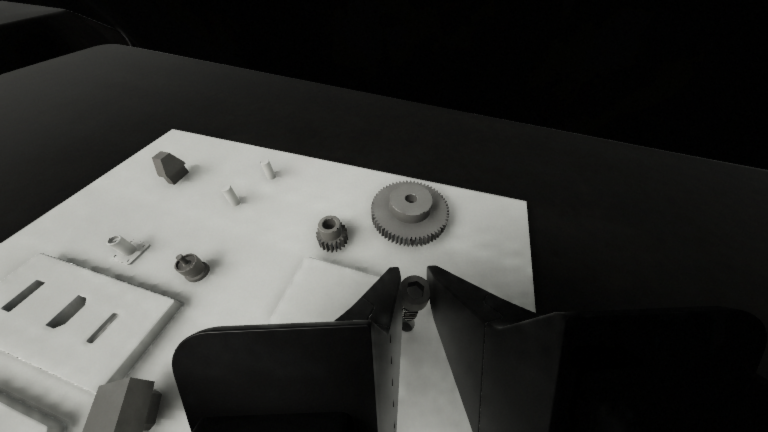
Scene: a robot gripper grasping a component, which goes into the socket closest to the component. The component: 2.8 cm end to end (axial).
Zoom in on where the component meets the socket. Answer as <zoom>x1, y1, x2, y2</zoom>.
<zoom>360, 280, 460, 380</zoom>
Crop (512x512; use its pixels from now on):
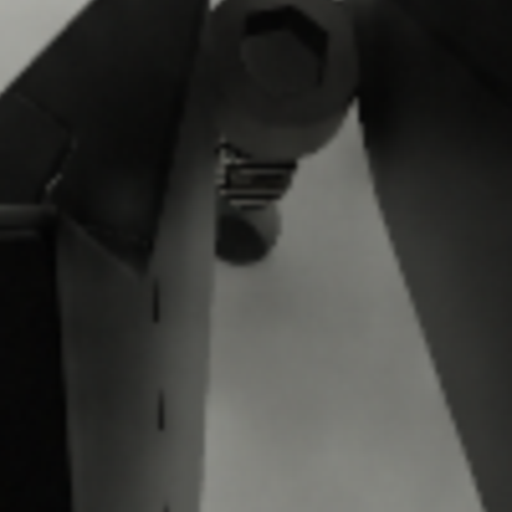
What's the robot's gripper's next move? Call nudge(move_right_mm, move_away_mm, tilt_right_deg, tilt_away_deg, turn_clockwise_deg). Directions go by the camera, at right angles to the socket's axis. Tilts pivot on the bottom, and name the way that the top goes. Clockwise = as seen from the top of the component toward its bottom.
nudge(0.2, 1.5, 0, 0, 0)
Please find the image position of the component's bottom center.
x=251, y=165
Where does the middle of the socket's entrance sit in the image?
x=239, y=220
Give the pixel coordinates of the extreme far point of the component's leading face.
x=261, y=124
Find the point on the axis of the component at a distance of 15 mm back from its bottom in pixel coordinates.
x=266, y=108
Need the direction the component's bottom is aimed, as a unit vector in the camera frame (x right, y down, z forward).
[-0.01, 0.63, 0.78]
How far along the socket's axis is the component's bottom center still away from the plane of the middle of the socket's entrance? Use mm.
22.4 mm
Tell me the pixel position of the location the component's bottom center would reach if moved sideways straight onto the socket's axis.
x=257, y=150
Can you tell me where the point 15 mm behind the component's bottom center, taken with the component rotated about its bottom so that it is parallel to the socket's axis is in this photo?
x=265, y=107
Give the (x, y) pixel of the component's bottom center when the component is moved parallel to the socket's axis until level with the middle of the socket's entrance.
x=233, y=233
